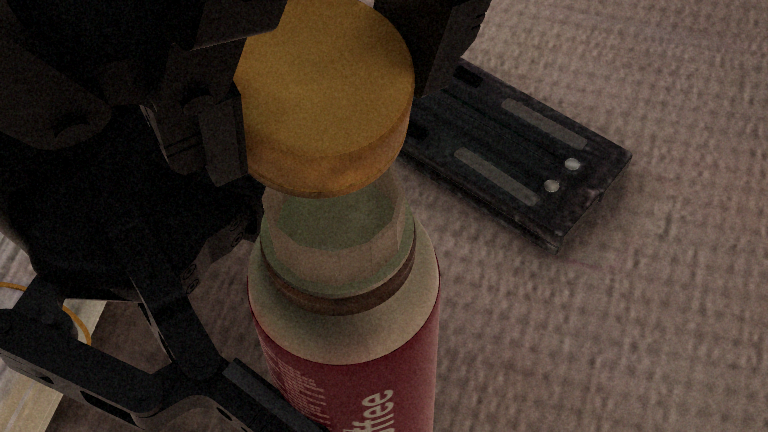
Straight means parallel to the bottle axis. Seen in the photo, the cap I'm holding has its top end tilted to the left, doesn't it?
No
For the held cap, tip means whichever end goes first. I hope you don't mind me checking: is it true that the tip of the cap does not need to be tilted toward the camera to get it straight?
No
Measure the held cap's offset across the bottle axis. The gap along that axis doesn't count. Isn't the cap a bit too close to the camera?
No
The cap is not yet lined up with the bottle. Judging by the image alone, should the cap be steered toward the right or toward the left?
Toward the right
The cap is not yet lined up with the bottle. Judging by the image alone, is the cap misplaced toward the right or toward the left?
Toward the left
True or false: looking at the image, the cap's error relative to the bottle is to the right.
False
